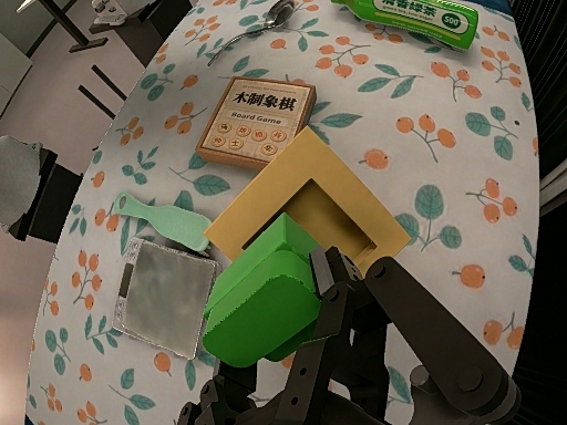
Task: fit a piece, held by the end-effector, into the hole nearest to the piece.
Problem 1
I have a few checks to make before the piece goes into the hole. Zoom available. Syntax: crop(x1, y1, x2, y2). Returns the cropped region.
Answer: crop(130, 60, 440, 370)
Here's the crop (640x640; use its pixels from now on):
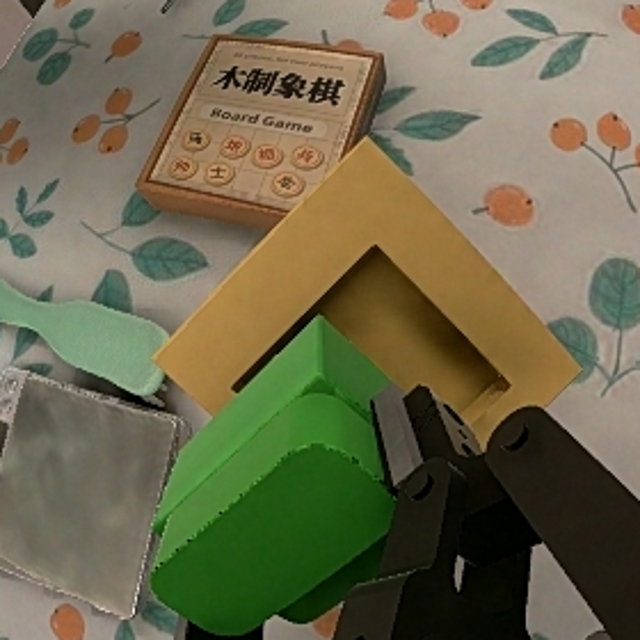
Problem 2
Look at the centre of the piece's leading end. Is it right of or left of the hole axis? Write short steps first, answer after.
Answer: Leading end at [322, 452], hole at [373, 388]
Gap along the axis ≈ 20.1 mm
Pushed straight in, it lands at [323, 426]
Its miss has a component of 54.2 px left
Scale that way ≈ 3.06 px/mm
Offset = 54.2 / 3.06 = 17.7 mm
Final answer: Left
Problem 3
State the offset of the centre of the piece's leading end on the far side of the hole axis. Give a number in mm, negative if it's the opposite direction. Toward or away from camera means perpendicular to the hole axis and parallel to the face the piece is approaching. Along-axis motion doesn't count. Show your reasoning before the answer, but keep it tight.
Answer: Leading end at [322, 452], hole at [373, 388]
Gap along the axis ≈ 20.1 mm
Pushed straight in, it lands at [323, 426]
Its miss has a component of 33.3 px away from the camera
Scale that way ≈ 2.84 px/mm
Offset = 33.3 / 2.84 = 11.7 mm
Final answer: 11.7
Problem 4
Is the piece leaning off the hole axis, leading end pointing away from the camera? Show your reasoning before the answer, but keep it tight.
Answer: Leading end at [322, 452]
50 mm back along its center line: [324, 565]
If it were straight, that would be at [321, 545]
The difference has a component of 20.6 px away from the camera
At about 3.54 px/mm, that's 20.6 / 3.54 = 5.8 mm
Its back end leans asin(5.8 / 50) = 7° that way, so its leading end points toward the camera
Final answer: No
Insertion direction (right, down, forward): [0.01, -0.21, 0.98]
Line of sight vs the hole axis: 20 degrees
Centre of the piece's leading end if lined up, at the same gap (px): [378, 410]
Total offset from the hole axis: 21.3 mm
